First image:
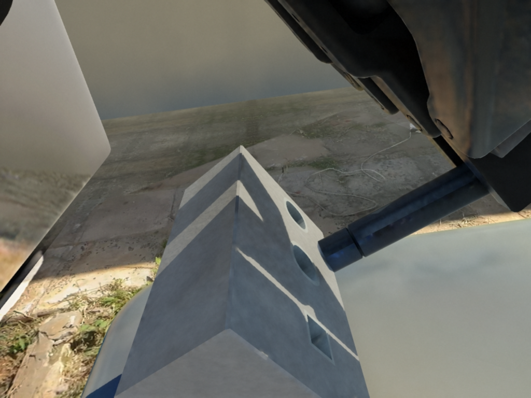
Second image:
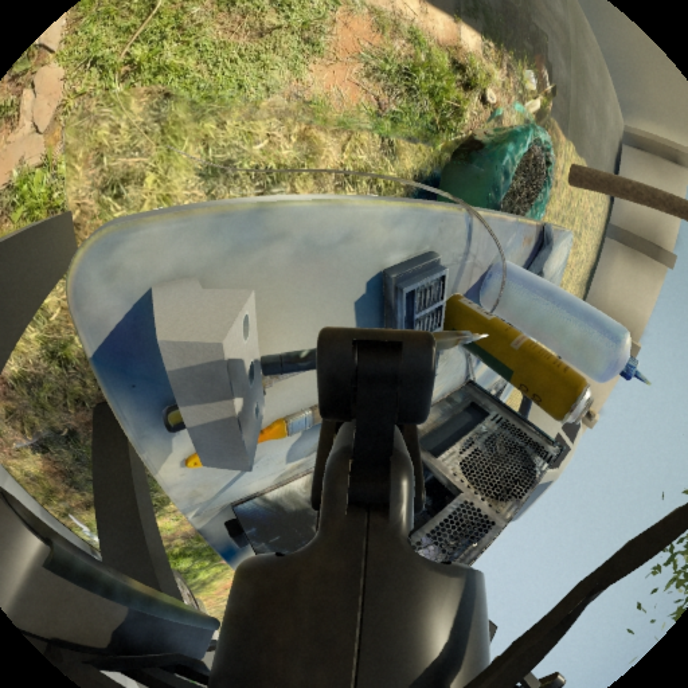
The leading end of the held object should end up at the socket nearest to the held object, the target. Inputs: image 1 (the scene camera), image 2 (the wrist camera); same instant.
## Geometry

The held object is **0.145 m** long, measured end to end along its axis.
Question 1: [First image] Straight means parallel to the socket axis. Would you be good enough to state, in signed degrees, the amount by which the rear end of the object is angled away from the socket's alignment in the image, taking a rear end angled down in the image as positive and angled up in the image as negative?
+4°
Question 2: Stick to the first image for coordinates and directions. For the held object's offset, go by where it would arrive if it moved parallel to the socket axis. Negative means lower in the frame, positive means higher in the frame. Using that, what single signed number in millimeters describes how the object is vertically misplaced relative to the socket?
-1.9 mm
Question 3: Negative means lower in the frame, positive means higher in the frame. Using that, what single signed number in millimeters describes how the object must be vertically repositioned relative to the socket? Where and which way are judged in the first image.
+1.9 mm
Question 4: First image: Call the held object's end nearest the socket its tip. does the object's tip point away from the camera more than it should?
no
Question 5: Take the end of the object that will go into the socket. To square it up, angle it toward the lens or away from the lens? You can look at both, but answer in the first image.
Away from the lens
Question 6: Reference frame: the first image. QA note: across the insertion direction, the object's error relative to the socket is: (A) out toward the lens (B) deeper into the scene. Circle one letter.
B
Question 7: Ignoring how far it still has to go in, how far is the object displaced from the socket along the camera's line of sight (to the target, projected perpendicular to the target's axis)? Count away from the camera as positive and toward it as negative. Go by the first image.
+4.2 mm
